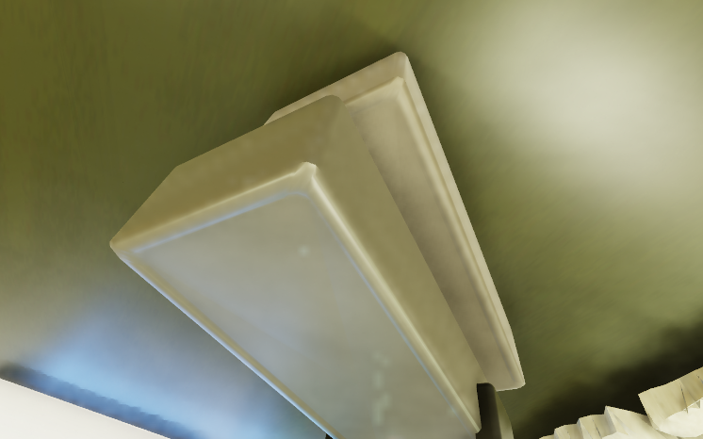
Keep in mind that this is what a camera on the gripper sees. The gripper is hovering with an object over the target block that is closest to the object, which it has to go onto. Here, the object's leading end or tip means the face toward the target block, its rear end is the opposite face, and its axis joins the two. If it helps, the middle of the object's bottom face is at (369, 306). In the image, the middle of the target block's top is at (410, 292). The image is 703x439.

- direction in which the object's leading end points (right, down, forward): [0.11, -0.65, 0.76]

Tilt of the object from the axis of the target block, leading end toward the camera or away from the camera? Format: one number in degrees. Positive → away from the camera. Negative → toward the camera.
-3.9

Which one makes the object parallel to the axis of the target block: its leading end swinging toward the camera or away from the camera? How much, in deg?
3.9° away

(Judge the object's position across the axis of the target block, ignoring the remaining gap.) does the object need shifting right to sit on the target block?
yes

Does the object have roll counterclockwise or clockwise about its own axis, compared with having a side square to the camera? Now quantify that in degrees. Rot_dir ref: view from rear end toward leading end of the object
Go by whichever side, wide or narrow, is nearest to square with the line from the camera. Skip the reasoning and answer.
28.1° counterclockwise
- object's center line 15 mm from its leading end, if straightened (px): (364, 346)
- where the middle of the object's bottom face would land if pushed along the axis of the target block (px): (371, 288)
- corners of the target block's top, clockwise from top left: (237, 150), (403, 73), (527, 389), (414, 403)
